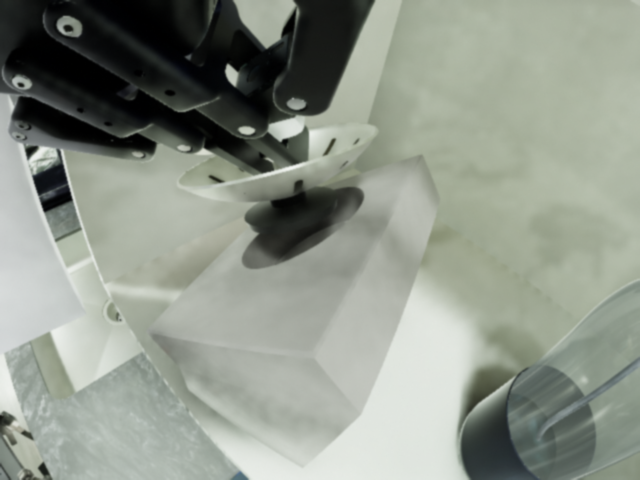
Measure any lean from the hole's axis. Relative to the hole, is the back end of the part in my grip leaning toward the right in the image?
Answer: Yes

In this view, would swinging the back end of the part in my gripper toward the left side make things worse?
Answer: No

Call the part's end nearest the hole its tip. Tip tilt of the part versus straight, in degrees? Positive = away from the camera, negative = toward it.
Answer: +7°

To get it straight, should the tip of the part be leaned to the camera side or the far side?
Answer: Lean it 7° to the camera side.

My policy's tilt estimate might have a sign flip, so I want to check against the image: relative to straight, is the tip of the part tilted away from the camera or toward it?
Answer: The tip is tilted away from the camera.
